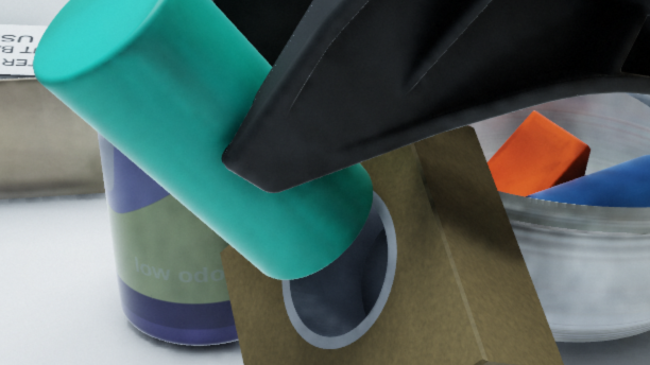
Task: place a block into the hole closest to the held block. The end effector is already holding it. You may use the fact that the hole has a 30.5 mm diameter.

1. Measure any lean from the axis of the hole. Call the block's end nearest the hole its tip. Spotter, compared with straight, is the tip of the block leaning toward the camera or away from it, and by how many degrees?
Away from the camera, 3°
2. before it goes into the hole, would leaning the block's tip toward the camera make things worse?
no
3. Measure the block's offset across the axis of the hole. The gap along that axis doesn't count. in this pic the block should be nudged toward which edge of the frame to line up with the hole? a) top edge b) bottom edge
b
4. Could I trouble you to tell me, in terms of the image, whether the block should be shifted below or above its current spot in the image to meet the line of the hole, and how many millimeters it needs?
Below, 8.0 mm
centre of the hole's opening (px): x=336, y=264
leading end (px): x=314, y=220
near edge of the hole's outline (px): x=385, y=276
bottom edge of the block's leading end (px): x=276, y=280
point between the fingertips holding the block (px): x=200, y=161
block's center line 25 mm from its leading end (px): x=236, y=145
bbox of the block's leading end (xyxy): [255, 162, 375, 281]
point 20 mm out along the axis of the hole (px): x=259, y=249
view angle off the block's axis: 53°
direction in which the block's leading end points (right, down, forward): [0.45, 0.56, 0.69]
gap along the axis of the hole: 0.0075 m
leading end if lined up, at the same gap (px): x=308, y=258
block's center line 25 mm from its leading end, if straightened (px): x=210, y=195
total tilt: 24°
